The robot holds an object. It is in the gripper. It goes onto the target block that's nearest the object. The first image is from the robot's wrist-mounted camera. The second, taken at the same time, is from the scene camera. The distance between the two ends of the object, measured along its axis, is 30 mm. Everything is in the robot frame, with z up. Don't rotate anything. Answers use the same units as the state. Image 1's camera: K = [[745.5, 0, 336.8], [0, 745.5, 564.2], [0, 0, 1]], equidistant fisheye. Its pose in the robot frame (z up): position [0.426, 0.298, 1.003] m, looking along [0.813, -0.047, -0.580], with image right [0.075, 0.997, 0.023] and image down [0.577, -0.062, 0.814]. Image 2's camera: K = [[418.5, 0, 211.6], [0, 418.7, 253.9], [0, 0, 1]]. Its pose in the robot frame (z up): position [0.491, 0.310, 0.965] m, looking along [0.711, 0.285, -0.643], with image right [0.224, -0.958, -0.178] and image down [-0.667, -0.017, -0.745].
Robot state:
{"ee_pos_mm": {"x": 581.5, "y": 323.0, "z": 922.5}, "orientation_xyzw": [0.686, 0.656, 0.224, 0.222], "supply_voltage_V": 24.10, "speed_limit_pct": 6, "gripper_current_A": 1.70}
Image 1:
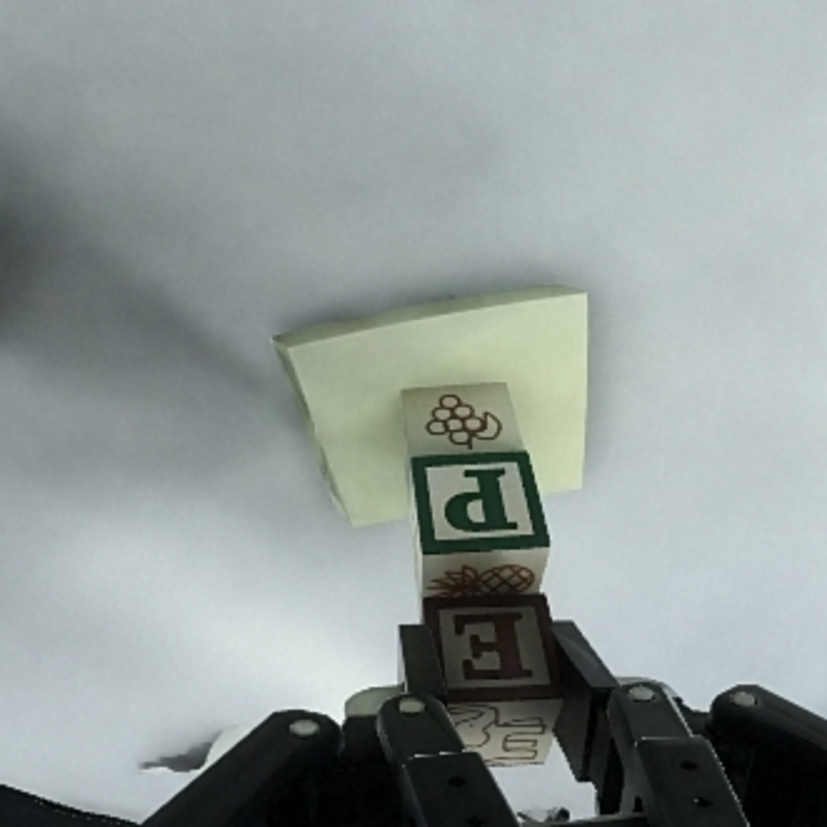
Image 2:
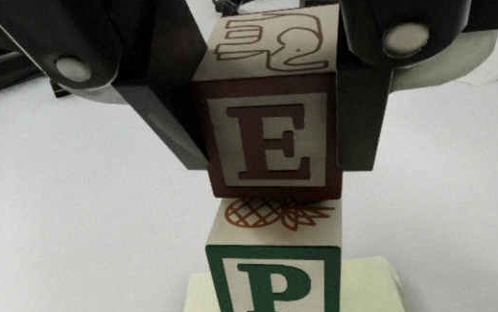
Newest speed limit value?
6%
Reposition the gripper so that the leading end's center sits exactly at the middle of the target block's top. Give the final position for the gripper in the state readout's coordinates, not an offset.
{"x": 568.2, "y": 323.2, "z": 917.2}
